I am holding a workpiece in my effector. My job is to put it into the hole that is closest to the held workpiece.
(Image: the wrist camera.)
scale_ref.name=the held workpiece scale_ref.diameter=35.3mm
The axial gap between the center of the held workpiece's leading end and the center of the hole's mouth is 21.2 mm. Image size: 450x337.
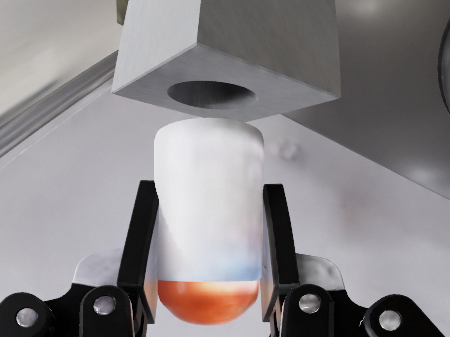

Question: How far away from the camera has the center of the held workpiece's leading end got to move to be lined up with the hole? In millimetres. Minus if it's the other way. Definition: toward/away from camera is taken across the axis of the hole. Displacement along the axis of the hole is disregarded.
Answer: +21.6
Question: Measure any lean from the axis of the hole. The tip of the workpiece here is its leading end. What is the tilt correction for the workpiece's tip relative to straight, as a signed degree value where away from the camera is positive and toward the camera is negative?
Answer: -10°
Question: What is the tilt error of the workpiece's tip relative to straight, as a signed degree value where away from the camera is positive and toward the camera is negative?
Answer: +10°
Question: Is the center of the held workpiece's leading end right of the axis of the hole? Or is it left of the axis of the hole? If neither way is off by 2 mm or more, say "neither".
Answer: neither
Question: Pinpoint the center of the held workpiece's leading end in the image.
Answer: (209, 138)
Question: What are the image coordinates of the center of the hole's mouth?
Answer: (212, 96)
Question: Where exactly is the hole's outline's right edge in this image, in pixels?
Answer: (257, 100)
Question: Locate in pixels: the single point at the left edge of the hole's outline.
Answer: (167, 92)
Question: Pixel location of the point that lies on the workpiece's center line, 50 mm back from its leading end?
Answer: (208, 296)
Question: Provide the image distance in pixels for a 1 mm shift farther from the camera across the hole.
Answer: 0.8
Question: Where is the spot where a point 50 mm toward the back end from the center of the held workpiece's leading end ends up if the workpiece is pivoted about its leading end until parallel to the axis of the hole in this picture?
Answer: (195, 292)
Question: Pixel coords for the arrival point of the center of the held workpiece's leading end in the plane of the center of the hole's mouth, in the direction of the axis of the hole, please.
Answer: (214, 77)
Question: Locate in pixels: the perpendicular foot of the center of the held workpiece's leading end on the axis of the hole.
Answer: (207, 149)
